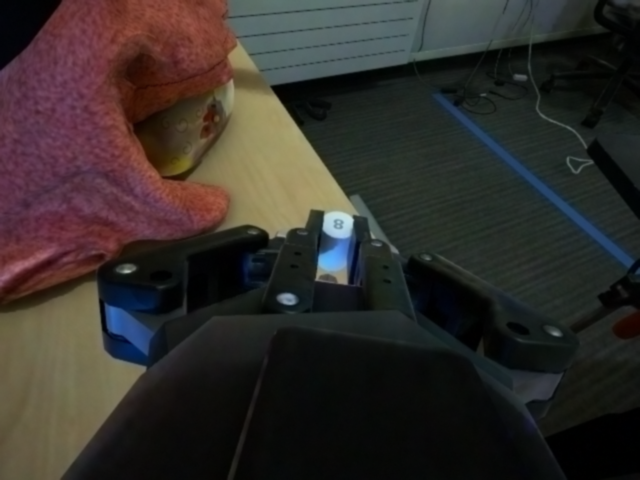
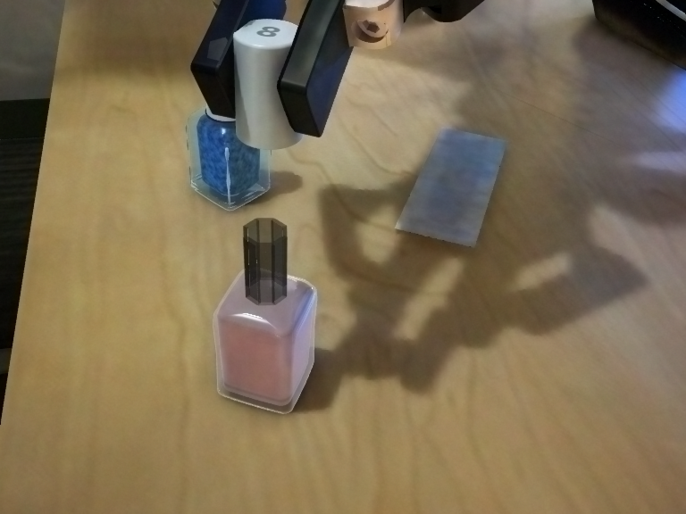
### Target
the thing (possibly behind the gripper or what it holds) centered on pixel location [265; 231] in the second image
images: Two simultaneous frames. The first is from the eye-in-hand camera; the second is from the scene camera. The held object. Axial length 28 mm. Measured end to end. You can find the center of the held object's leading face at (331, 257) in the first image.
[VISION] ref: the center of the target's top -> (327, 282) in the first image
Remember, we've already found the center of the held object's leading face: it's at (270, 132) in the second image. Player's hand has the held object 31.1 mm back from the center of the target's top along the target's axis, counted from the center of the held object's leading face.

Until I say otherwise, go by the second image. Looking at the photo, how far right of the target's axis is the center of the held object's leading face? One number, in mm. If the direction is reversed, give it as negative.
1.6

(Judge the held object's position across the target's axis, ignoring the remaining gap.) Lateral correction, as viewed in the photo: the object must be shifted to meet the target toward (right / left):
Left

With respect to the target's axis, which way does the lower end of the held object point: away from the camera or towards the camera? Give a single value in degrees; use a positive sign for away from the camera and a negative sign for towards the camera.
-1

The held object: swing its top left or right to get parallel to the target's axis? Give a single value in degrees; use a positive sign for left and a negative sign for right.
0
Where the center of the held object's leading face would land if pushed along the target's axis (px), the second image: (270, 225)

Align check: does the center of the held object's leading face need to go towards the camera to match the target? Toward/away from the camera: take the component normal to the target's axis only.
Yes

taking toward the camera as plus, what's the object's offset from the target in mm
-2.6 mm
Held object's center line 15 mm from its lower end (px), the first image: (335, 240)
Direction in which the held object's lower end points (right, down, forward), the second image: [-0.05, 0.77, 0.63]
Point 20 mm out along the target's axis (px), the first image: (330, 264)
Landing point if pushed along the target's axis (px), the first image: (326, 287)
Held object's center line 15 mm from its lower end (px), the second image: (269, 79)
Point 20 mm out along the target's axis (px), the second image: (264, 173)

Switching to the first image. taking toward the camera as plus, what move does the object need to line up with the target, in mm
-3.0 mm
